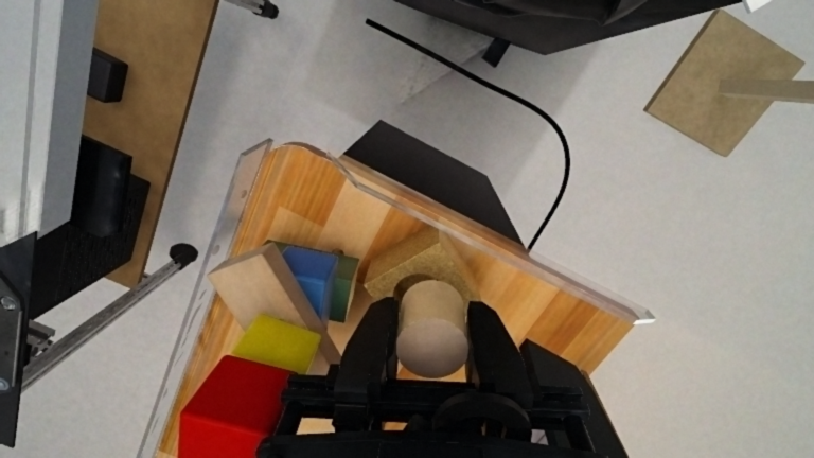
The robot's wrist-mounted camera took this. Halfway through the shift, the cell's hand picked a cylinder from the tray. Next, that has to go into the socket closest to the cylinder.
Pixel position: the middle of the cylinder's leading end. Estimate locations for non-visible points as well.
[432, 307]
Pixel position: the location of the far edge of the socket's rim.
[419, 320]
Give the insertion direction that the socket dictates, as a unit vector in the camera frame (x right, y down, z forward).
[0.05, -0.36, 0.93]
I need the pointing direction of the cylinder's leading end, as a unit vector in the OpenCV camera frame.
[0.06, -0.37, 0.93]
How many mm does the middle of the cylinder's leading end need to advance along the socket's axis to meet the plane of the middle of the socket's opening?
31 mm
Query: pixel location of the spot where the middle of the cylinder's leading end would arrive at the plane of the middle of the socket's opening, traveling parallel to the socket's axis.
[431, 274]
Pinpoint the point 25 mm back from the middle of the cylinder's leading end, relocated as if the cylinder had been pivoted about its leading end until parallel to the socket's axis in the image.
[432, 341]
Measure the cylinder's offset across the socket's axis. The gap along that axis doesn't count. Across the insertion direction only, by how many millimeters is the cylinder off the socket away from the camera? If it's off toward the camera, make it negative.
-14 mm
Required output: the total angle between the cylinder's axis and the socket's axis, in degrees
0 degrees
